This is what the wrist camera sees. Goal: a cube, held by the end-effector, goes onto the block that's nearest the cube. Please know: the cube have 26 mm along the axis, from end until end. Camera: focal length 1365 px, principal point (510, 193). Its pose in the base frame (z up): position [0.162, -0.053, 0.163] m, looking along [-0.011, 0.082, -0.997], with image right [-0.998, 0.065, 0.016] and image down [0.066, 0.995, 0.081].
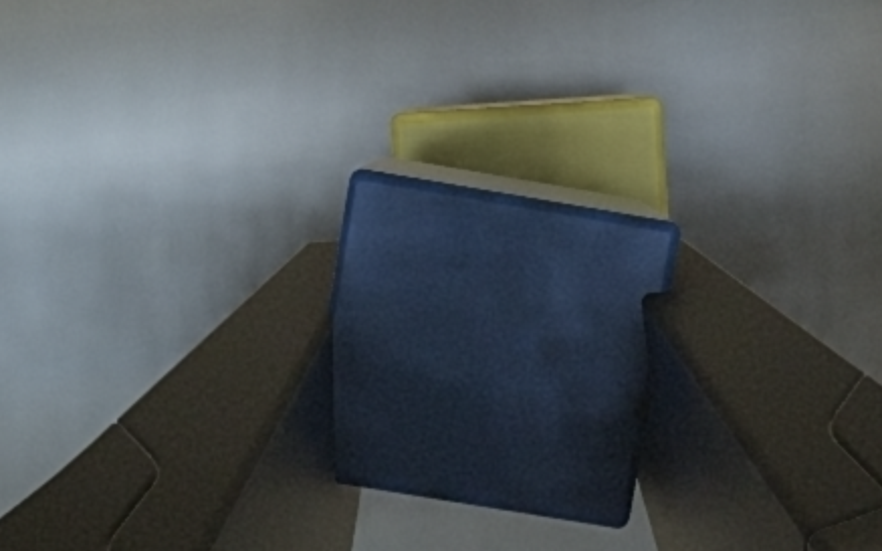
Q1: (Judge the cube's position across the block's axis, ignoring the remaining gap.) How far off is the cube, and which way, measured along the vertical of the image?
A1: 5.0 mm toward the bottom
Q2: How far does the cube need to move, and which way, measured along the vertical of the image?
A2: 5.0 mm toward the top
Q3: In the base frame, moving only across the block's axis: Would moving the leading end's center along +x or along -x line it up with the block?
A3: -x
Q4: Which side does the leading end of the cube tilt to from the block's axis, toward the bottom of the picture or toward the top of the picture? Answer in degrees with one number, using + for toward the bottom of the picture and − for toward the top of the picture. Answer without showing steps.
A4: 1
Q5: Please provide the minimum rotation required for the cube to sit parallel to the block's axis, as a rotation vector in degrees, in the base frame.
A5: [-1, 0, 0]
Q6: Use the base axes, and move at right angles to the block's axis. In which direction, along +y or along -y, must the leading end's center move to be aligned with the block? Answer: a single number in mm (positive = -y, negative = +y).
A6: 4.7
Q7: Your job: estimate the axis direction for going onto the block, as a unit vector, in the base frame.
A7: [0.00, 0.00, -1.00]
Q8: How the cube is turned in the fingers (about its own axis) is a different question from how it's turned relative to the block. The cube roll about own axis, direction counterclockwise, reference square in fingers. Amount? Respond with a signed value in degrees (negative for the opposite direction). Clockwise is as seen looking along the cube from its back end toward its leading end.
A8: -13
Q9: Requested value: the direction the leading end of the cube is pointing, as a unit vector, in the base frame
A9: [0.01, 0.01, -1.00]
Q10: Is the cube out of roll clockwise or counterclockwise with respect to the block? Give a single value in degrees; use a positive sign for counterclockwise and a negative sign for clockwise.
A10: -13
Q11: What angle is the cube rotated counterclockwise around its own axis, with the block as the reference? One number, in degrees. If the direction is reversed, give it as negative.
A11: -13
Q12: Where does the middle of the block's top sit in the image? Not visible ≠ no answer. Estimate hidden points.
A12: (534, 241)
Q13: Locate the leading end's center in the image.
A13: (488, 302)
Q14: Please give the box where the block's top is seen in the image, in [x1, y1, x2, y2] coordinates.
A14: [387, 94, 679, 385]
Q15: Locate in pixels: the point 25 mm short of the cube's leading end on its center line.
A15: (491, 350)
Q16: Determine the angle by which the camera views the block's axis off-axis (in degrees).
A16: 7 deg
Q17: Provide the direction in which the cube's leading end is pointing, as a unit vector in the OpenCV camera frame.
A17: [-0.02, -0.07, 1.00]
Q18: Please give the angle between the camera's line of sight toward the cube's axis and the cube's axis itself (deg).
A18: 8 deg
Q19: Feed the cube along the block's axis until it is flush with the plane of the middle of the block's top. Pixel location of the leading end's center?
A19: (488, 290)
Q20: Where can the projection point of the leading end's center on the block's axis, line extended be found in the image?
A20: (537, 250)
